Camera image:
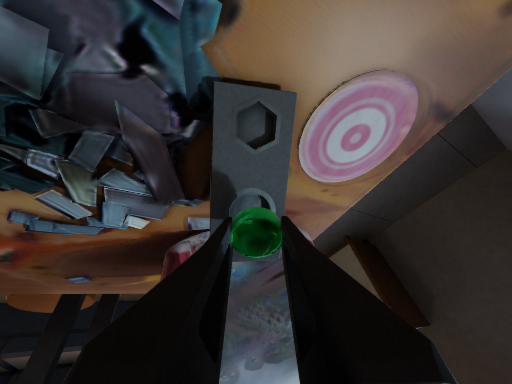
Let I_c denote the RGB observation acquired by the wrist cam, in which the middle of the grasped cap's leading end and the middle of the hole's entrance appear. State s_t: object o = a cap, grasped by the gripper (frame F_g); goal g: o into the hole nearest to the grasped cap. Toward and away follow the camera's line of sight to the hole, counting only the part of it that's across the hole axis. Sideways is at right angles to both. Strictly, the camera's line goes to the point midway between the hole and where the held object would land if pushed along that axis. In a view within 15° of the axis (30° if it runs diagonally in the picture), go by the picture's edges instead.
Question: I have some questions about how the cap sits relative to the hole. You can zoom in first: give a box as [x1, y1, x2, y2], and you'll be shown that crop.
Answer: [190, 170, 300, 280]
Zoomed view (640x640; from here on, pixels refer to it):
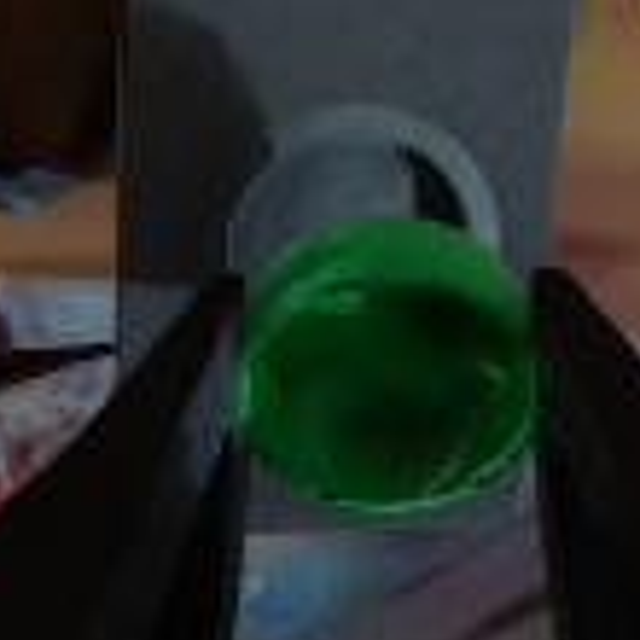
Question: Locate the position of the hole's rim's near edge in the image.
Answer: (297,146)
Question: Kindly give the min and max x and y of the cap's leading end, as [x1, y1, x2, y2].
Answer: [246, 209, 529, 432]
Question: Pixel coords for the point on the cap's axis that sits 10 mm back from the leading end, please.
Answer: (389,395)
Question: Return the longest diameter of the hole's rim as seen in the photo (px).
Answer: 250 px
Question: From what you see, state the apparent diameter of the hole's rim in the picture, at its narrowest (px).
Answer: 233 px
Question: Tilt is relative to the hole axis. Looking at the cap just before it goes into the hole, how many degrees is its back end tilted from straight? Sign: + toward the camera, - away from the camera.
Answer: -12°
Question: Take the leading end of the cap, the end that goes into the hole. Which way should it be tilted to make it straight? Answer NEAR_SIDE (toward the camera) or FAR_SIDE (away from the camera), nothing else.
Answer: FAR_SIDE
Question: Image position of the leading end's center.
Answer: (388,327)
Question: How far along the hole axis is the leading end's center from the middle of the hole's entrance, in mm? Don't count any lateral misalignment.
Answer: 23.1 mm
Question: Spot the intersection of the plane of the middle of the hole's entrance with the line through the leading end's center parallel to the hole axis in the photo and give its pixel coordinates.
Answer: (353,256)
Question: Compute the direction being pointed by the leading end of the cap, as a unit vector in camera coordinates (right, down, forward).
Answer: [-0.01, -0.49, 0.87]
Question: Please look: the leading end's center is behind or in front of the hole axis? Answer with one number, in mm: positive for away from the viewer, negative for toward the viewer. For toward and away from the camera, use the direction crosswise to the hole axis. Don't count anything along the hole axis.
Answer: 0.3
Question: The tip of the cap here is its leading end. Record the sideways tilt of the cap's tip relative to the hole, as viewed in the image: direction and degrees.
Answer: Right, 16°
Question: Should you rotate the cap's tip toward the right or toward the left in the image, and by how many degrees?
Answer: Toward the left, 16°
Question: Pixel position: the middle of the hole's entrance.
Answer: (350,255)
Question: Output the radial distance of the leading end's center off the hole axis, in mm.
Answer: 0.4 mm
